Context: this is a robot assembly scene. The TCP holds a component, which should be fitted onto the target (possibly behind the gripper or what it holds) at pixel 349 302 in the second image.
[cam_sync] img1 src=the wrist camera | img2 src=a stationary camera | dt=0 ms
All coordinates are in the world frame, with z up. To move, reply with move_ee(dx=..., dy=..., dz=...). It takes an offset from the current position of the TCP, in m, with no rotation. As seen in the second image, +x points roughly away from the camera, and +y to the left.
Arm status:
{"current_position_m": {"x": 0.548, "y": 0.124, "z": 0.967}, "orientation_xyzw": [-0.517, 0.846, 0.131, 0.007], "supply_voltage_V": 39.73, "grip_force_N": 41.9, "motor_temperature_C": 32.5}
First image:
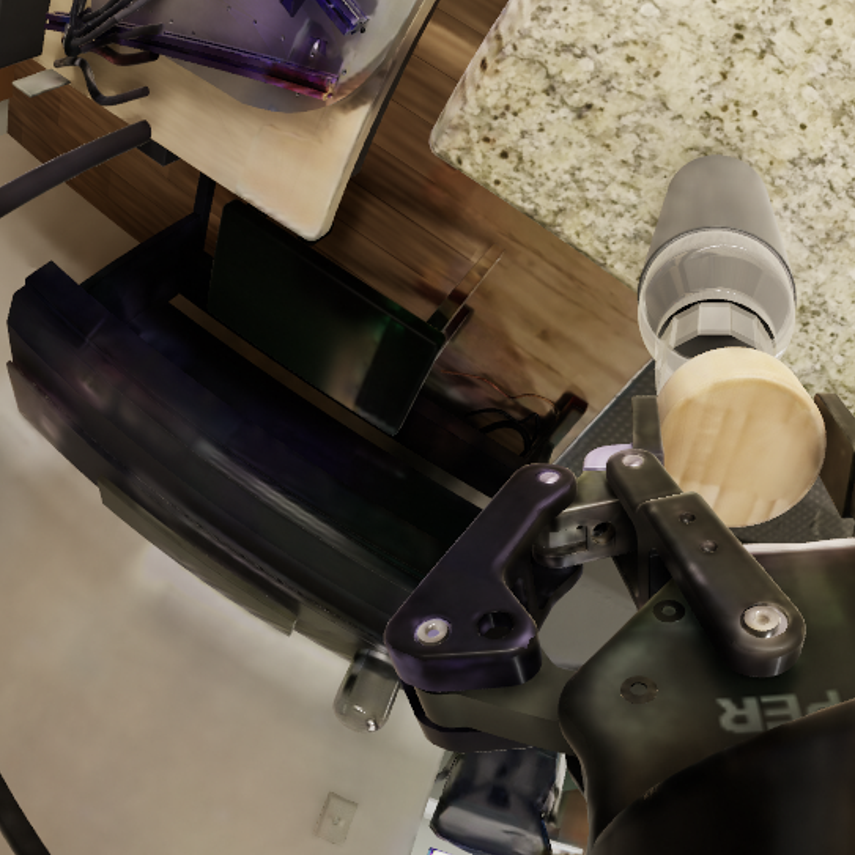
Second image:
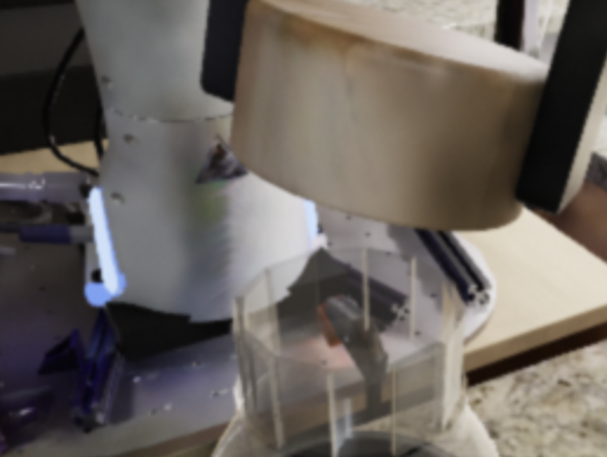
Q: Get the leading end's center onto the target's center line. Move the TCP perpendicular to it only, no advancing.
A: move_ee(dx=0.000, dy=0.006, dz=0.000)

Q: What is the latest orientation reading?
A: [-0.517, 0.846, 0.131, 0.007]
